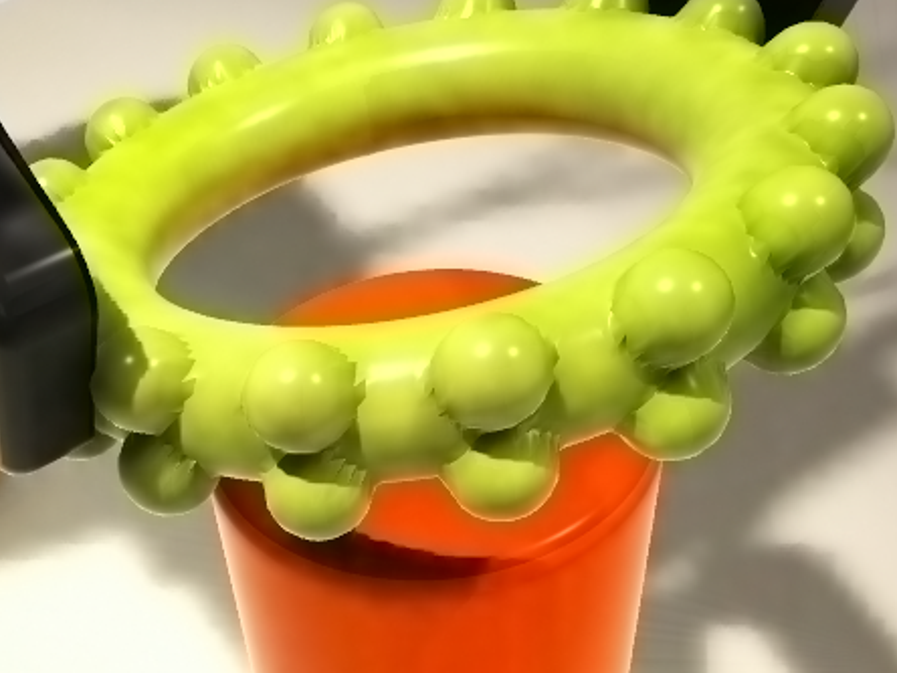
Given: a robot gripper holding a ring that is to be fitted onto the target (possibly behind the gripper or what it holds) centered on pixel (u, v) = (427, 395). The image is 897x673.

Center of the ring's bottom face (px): (422, 302)
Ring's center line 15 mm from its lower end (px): (396, 123)
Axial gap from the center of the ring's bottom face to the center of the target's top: 10.1 mm
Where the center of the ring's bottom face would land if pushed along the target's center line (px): (426, 394)

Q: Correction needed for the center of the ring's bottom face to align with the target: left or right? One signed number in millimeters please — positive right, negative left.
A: 0.1

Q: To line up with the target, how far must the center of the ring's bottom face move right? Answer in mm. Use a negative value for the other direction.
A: 0.1

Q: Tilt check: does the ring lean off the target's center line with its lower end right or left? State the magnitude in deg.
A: Right, 5°

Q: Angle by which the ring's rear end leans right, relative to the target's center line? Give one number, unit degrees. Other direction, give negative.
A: -5

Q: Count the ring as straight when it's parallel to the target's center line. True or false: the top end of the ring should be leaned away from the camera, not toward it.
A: False

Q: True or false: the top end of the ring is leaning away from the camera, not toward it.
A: True
